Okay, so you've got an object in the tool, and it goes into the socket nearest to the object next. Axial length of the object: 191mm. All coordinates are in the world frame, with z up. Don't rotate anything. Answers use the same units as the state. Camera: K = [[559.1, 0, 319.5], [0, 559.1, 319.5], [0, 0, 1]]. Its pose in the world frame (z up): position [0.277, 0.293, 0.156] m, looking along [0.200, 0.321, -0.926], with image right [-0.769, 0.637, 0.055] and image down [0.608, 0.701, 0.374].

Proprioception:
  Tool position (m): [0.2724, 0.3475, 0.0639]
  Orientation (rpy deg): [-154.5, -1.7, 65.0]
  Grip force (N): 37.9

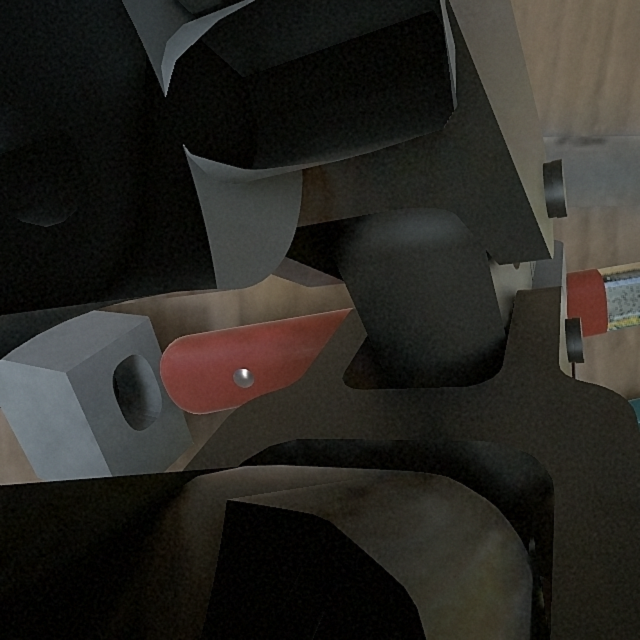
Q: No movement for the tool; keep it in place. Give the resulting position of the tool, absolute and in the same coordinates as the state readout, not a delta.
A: [0.2724, 0.3475, 0.0639]

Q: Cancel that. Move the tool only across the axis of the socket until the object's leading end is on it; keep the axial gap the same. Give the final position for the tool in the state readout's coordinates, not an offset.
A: [0.2750, 0.3514, 0.0642]
